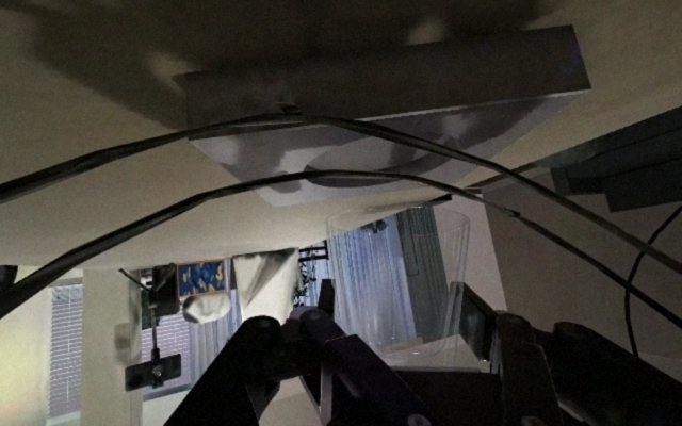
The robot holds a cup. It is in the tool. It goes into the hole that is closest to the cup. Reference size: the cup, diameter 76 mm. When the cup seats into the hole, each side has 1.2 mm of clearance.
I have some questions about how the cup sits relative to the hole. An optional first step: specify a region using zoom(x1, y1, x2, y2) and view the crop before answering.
zoom(190, 66, 550, 426)
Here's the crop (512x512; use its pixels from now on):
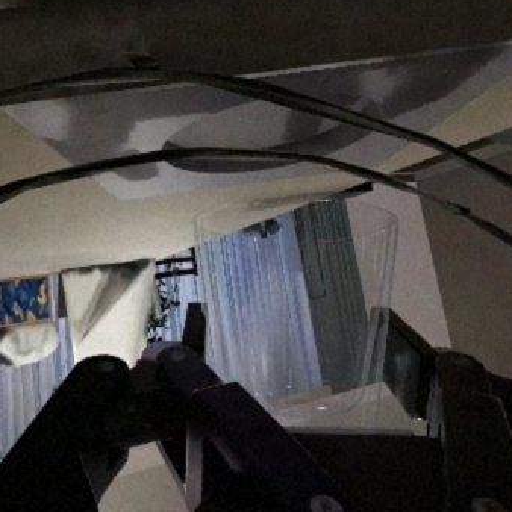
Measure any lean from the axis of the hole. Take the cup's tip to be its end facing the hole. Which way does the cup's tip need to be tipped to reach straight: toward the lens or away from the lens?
Toward the lens, by 6°.
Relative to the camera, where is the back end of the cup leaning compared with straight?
Toward the camera
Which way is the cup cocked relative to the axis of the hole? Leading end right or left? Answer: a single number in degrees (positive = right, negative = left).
+9
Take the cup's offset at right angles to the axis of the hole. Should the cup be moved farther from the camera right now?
No
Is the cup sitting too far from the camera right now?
Yes
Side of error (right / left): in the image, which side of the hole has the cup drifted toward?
Right
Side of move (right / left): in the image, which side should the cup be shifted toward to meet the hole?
Left
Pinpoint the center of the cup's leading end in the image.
(290, 224)
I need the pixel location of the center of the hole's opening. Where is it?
(269, 142)
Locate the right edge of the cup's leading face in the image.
(396, 223)
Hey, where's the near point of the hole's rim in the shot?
(260, 100)
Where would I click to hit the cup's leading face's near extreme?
(289, 197)
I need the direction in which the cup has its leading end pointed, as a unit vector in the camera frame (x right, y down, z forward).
[0.04, -0.97, 0.24]
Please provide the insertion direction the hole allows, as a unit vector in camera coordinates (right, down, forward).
[-0.13, -0.98, 0.16]
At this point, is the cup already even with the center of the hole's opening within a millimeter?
No
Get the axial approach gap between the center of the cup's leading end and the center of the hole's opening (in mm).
29.1 mm
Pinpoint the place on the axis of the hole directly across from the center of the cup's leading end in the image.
(282, 221)
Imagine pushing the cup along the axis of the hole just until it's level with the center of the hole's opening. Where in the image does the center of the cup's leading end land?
(279, 152)
